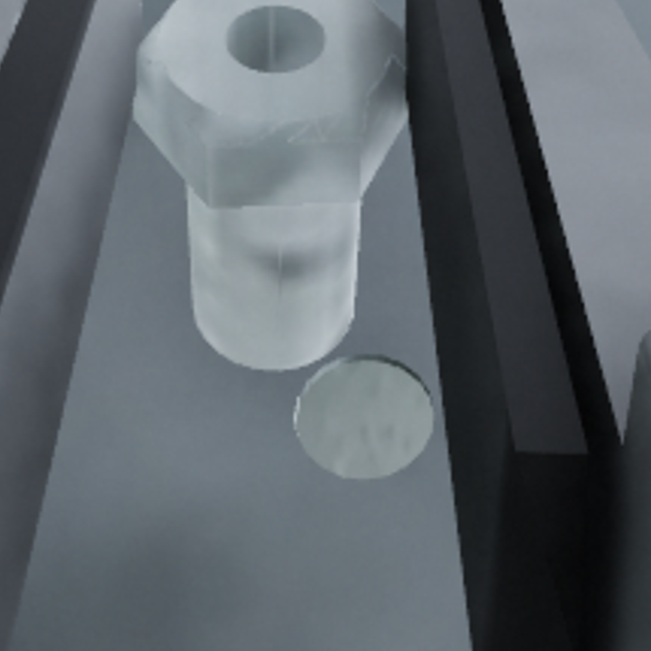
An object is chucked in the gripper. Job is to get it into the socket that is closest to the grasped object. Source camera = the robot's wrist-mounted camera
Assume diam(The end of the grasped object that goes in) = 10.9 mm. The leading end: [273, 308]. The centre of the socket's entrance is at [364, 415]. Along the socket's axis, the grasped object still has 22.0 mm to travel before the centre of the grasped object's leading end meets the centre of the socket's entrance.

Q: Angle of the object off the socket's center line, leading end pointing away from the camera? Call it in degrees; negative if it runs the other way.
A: -1
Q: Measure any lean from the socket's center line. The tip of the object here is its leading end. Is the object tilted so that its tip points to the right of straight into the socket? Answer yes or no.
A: no
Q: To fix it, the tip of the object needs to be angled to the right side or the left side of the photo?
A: It needs to be angled to the right side.
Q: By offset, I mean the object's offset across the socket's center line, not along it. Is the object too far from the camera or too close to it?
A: Too close to the camera, by 4 mm.
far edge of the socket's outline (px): [353, 355]
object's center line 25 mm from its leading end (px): [275, 38]
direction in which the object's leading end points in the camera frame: [-0.01, 0.76, 0.65]
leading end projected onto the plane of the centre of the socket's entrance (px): [305, 469]
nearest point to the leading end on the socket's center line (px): [341, 250]
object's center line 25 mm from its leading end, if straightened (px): [222, 52]
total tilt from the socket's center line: 7 deg
